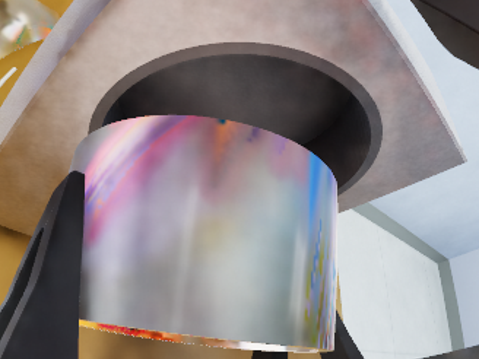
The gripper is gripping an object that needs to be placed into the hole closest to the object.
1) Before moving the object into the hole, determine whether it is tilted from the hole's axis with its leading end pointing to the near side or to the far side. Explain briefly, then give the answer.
Leading end at (203, 190)
30 mm back along its center line: (191, 283)
If it were straight, that would be at (201, 281)
The difference has a component of 3.7 px to the far side
At about 1.03 px/mm, that's 3.7 / 1.03 = 3.6 mm
Its rear end leans asin(3.6 / 30) = 7° that way, so its leading end points to the near side
Final answer: Near side
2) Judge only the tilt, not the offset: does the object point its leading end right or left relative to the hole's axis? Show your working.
Leading end at (203, 190)
30 mm back along its center line: (191, 283)
If it were straight, that would be at (201, 281)
The difference has a component of 11.5 px left
At about 3.43 px/mm, that's 11.5 / 3.43 = 3.4 mm
Its rear end leans asin(3.4 / 30) = 7° that way, so its leading end points right
Final answer: Right
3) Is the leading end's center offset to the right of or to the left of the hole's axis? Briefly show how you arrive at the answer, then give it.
Leading end at (203, 190), hole at (236, 158)
Gap along the axis ≈ 7.2 mm
Pushed straight in, it lands at (203, 171)
Its miss has a component of 32.6 px left
Scale that way ≈ 3.13 px/mm
Offset = 32.6 / 3.13 = 10.4 mm
Final answer: Left
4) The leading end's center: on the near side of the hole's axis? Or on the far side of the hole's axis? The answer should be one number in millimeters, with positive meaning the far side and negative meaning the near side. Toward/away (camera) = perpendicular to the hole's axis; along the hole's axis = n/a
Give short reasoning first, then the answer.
Leading end at (203, 190), hole at (236, 158)
Gap along the axis ≈ 7.2 mm
Pushed straight in, it lands at (203, 171)
Its miss has a component of 12.9 px to the far side
Scale that way ≈ 1.75 px/mm
Offset = 12.9 / 1.75 = 7.4 mm
Final answer: 7.4
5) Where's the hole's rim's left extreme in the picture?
(103, 160)
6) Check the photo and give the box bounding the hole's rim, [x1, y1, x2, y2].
[99, 53, 371, 218]
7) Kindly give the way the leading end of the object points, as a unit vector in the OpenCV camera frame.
[0.09, -0.92, 0.37]
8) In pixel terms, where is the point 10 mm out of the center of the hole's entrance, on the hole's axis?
(236, 185)
